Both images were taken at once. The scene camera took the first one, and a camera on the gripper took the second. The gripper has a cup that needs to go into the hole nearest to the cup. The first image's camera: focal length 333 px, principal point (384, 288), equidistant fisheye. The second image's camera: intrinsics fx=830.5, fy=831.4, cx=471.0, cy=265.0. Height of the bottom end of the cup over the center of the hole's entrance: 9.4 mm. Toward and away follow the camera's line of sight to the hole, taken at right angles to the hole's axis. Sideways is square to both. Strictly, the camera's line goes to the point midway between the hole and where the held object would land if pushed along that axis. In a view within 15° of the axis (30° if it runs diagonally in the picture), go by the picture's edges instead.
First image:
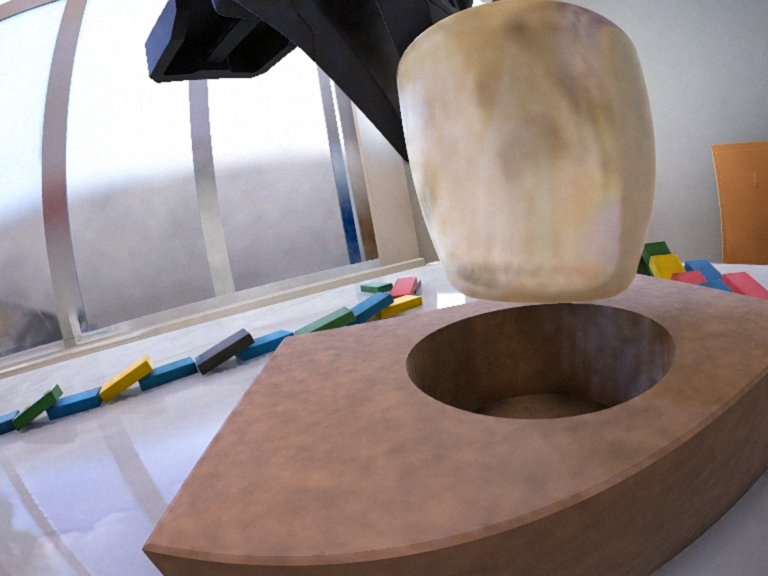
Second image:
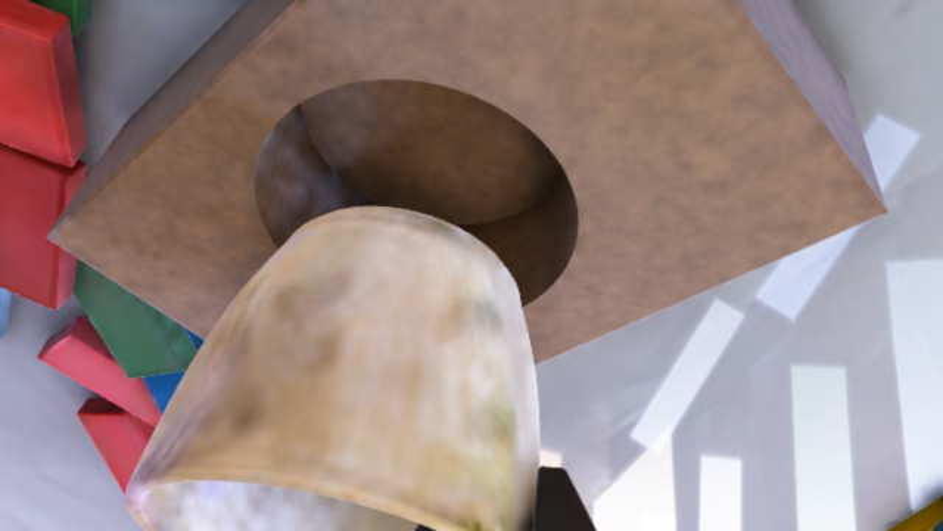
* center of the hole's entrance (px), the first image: (540, 341)
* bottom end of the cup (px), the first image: (540, 294)
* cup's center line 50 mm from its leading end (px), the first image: (519, 78)
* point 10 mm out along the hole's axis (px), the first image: (537, 295)
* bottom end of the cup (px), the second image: (406, 269)
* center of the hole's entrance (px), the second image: (414, 219)
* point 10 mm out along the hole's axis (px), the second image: (404, 258)
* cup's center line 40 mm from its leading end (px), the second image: (346, 489)
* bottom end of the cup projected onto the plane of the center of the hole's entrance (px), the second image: (415, 232)
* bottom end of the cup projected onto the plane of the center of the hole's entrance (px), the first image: (543, 335)
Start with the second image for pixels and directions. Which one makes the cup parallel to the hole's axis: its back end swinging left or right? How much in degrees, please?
right, 1°
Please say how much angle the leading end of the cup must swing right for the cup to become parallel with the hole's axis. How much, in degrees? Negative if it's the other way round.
-1
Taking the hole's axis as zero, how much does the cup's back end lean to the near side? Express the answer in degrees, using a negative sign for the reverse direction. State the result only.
-9
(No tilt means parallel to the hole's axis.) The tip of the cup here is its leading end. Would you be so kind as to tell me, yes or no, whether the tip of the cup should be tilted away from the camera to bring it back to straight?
Yes
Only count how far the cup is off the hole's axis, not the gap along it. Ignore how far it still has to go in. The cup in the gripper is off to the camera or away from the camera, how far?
Away from the camera, 3.1 mm.
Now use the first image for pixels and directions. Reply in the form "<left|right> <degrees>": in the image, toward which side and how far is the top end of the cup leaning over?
right 5
